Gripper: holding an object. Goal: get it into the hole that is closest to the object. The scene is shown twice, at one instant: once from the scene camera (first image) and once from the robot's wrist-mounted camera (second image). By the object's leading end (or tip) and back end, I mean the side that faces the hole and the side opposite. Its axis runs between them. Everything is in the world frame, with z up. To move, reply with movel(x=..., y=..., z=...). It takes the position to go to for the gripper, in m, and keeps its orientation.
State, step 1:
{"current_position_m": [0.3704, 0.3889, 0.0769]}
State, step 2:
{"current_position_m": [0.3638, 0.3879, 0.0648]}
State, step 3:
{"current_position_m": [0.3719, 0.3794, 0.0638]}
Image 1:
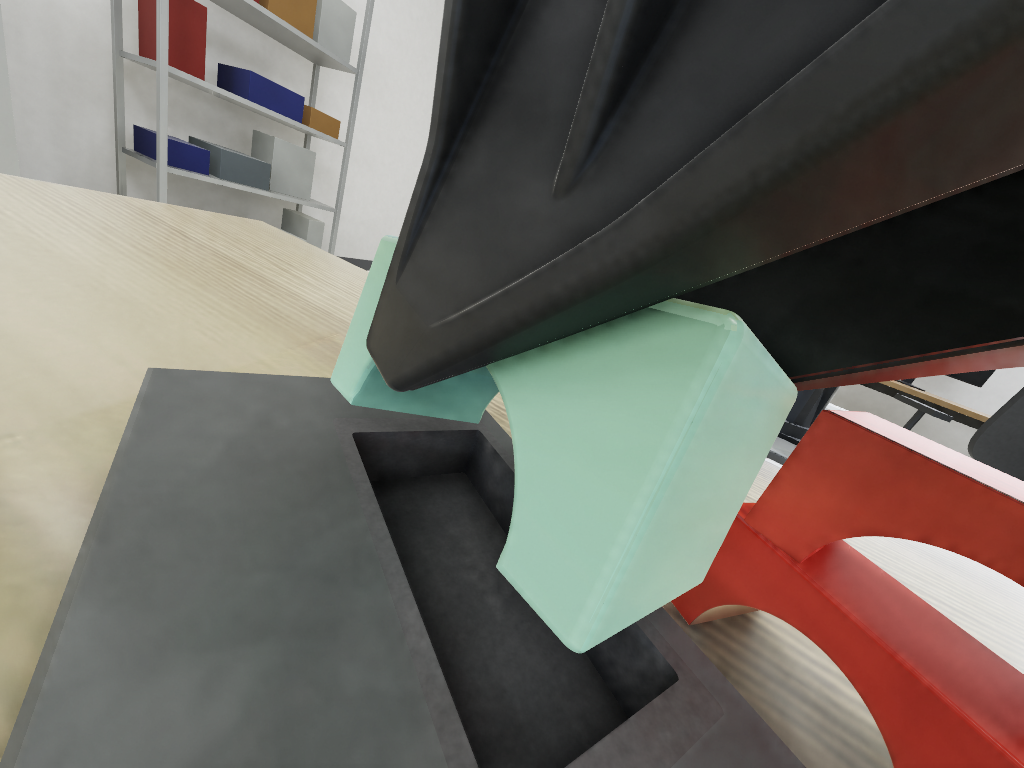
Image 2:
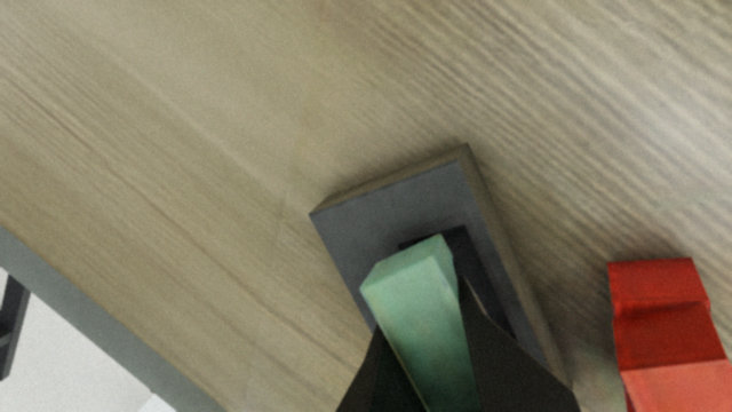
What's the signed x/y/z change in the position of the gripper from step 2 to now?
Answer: [0.0081, -0.0085, -0.0010]

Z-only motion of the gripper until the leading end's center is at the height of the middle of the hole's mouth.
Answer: movel(x=0.3719, y=0.3794, z=0.0510)
